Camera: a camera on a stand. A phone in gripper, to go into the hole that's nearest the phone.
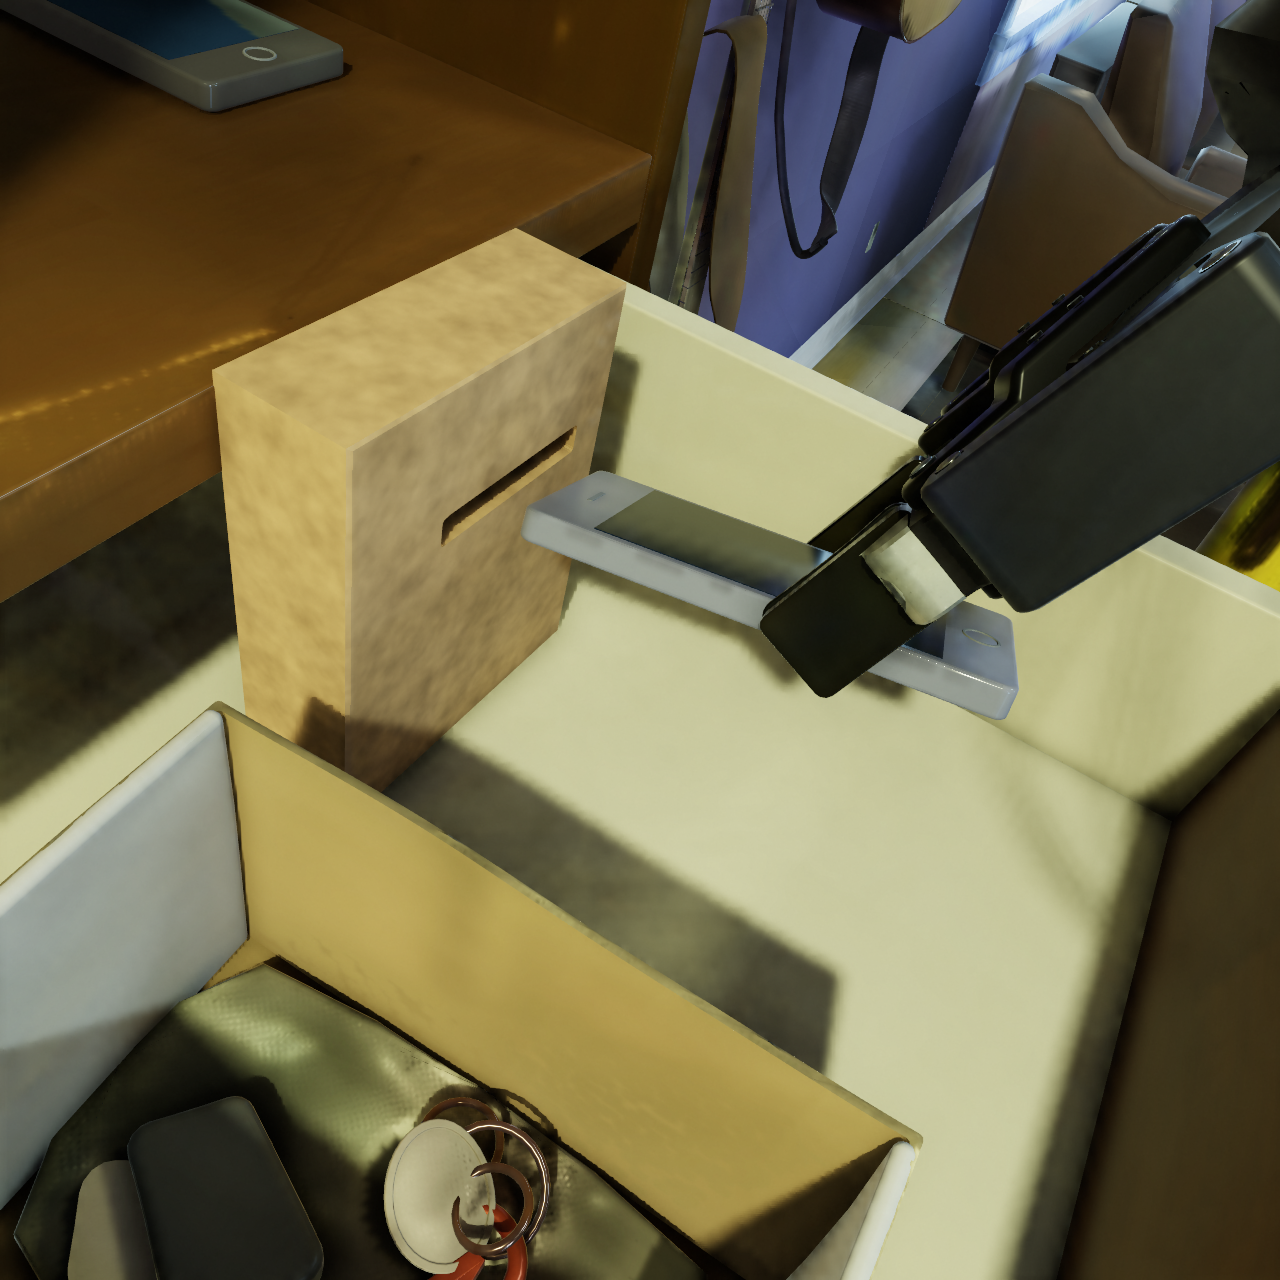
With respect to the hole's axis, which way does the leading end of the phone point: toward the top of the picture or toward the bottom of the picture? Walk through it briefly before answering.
Leading end at (560,499)
50 mm back along its center line: (757,572)
If it were straight, that would be at (740,601)
The difference has a component of 34.2 px toward the top of the picture
At about 4.42 px/mm, that's 34.2 / 4.42 = 7.7 mm
Its tail end leans asin(7.7 / 50) = 9° that way, so its leading end points toward the bottom of the picture
Final answer: Down
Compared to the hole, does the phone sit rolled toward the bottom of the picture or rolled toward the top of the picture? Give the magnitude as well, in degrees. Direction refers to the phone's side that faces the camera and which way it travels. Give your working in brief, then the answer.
Across its leading end, its midline runs from (556,514) to (564,484)
Matched to the hole, that would run from (558,511) to (561,486)
So it's rolled about 22° toward the top of the picture
Final answer: 22 degrees up
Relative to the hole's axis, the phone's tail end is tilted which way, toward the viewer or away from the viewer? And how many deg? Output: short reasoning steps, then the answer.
If it were straight, the phone would be seen about 68° from end-on
It's seen about 73° from end-on
Its tail end leans 73 - 68 = 5° away from the viewer, so its leading end points toward the viewer
Final answer: 5 degrees away
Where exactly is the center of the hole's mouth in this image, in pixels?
(512,482)
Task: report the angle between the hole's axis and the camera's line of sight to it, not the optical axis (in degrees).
65
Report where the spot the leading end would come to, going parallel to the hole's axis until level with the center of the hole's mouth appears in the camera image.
(518,475)
